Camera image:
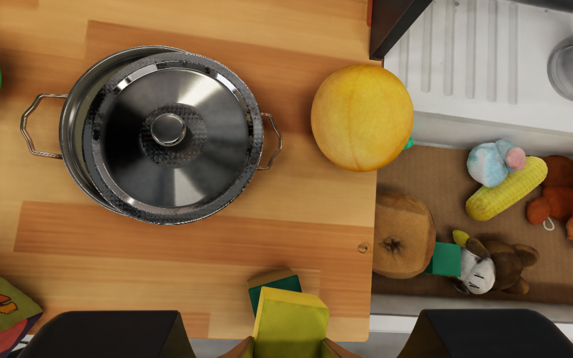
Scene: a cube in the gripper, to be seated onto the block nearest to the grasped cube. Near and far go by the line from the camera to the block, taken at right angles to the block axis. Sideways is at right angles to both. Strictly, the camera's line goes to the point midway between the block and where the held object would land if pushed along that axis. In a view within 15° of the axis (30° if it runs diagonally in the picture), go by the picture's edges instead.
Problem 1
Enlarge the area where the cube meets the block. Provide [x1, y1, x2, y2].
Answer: [240, 218, 380, 358]
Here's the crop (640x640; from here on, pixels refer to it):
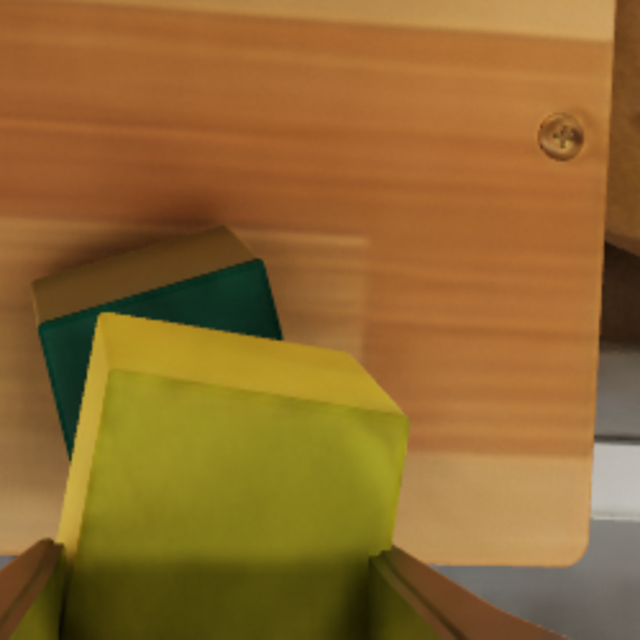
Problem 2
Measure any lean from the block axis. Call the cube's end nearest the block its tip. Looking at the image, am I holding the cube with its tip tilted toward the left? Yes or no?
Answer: No
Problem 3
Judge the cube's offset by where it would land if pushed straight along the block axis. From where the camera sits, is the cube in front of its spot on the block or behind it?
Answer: behind
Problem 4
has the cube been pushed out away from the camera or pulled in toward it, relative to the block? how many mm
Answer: pushed out away from the camera, 2.3 mm
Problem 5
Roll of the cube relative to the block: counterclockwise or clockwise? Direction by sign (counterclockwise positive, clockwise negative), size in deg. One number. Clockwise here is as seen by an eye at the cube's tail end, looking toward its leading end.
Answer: -24.2
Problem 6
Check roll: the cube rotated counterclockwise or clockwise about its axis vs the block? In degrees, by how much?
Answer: clockwise, 24.2 degrees
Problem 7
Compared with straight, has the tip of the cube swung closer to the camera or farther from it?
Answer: farther
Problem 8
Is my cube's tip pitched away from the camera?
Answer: Yes.
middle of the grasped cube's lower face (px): (203, 464)
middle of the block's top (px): (180, 408)
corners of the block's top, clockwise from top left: (36, 322), (266, 257), (323, 492), (91, 565)
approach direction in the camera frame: [-0.15, 0.11, 0.98]
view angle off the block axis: 16.7 degrees
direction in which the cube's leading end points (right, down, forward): [-0.11, 0.13, 0.99]
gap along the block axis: 14.7 mm
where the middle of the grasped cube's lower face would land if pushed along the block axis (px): (186, 427)
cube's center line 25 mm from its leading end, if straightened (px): (239, 546)
